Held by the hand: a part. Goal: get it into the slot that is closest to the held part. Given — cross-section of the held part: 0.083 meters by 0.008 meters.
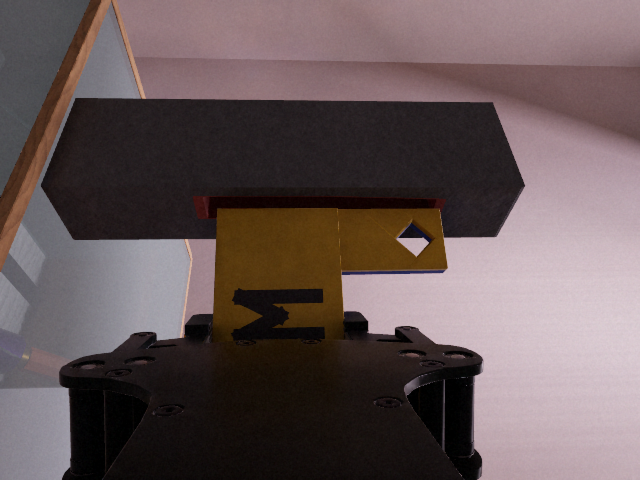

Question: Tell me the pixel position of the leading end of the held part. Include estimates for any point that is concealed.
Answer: [330, 212]
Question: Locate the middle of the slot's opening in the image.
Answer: [321, 207]
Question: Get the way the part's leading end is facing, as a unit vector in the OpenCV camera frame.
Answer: [-0.04, -0.93, 0.36]
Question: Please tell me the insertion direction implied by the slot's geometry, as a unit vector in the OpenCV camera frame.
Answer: [-0.04, -0.81, 0.59]
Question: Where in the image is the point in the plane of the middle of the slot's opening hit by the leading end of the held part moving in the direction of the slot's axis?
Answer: [329, 206]
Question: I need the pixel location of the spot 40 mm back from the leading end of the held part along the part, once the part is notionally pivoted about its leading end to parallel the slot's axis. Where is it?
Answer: [336, 306]
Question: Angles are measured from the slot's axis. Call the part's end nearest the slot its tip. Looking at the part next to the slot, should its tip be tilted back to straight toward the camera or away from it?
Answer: Its tip should be tilted back away from the camera.
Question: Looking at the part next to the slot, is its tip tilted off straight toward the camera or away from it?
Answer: Its tip is tilted off toward the camera.
